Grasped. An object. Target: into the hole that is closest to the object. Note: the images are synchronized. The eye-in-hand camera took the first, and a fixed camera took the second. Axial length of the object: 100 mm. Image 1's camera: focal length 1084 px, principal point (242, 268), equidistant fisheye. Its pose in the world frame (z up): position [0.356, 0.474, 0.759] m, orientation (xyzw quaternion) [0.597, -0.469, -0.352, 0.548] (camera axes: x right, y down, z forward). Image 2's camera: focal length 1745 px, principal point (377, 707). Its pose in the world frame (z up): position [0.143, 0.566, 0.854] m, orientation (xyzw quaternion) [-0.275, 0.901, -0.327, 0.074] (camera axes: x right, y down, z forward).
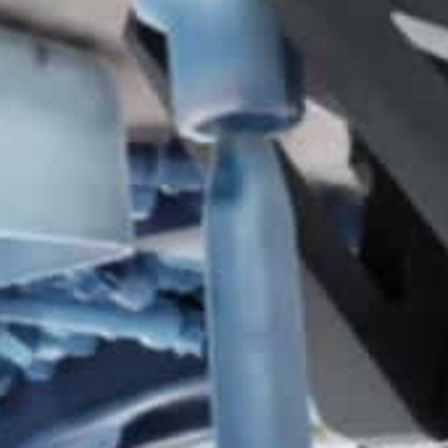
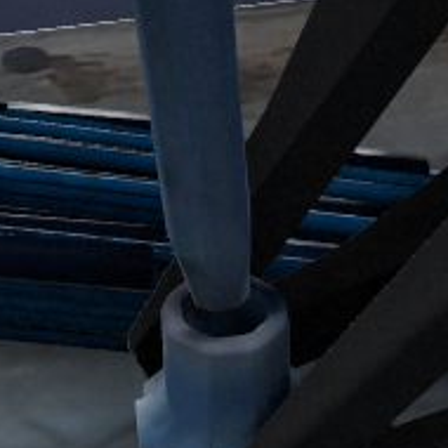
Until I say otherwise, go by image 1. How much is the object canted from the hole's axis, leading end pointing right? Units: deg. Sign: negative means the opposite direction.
1

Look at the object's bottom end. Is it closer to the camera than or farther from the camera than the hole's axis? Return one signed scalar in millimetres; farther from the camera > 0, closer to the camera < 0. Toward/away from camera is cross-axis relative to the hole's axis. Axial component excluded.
-0.5

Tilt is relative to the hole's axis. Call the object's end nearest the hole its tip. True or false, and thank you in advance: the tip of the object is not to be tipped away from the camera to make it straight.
True

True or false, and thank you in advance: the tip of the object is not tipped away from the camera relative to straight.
False
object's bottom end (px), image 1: (242, 142)
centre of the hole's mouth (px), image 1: (241, 125)
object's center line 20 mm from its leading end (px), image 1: (254, 314)
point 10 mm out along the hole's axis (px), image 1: (249, 209)
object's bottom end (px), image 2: (220, 293)
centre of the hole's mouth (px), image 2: (224, 308)
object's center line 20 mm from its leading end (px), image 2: (203, 143)
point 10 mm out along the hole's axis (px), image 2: (223, 237)
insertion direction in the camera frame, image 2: [-0.05, 0.63, 0.78]
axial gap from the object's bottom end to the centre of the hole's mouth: 2.2 mm
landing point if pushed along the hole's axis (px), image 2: (221, 308)
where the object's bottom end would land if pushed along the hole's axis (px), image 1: (240, 124)

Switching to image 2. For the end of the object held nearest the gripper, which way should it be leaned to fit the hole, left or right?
right

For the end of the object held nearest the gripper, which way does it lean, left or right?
left
